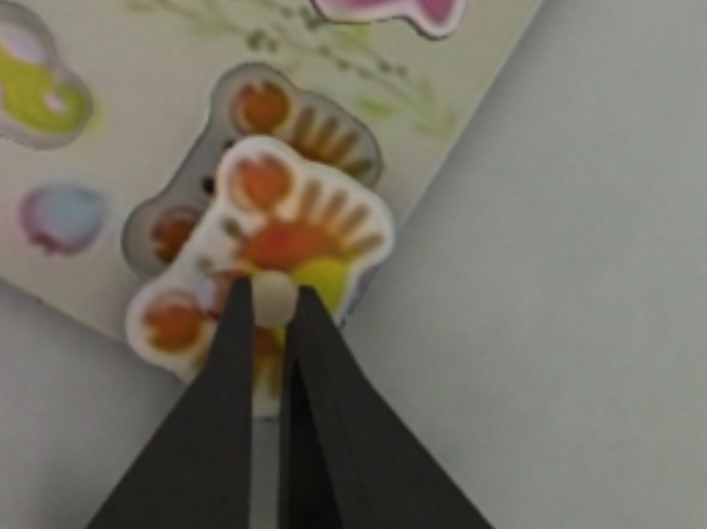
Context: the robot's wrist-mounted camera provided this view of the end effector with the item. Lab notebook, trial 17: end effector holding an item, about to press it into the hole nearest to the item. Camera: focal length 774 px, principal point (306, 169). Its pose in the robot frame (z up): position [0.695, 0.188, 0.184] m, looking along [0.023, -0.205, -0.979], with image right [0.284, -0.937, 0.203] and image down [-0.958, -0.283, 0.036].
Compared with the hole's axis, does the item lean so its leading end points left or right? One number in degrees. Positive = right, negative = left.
2.2
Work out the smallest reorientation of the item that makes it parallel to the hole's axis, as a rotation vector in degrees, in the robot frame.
[1, 6, 0]
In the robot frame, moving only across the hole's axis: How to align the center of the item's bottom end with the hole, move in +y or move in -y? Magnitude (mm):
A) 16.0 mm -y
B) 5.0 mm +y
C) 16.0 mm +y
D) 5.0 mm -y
B
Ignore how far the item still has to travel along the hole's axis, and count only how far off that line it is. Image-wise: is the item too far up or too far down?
Too far down
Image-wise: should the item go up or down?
Up
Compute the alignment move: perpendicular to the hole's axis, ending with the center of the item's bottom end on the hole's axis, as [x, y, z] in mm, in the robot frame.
[15.2, 5.0, 0.0]
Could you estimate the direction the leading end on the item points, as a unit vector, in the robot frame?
[0.10, -0.01, -0.99]
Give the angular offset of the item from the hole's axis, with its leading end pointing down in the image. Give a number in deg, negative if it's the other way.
-5.4
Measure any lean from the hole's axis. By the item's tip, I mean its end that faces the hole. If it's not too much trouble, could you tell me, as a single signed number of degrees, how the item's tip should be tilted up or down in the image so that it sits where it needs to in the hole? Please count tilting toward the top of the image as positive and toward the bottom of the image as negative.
-5.4°
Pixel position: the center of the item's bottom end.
(260, 275)
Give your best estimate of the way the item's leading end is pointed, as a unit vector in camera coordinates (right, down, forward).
[-0.16, -0.13, 0.98]
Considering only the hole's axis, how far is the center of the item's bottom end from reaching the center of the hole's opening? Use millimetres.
Unclear from nearly end-on: about 0 to 16 mm. A side view would help.
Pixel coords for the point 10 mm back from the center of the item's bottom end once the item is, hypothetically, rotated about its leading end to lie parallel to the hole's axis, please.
(267, 283)
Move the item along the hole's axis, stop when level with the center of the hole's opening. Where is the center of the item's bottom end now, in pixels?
(255, 270)
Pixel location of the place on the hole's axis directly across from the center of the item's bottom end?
(258, 203)
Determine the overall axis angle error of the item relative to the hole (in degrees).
5.9°
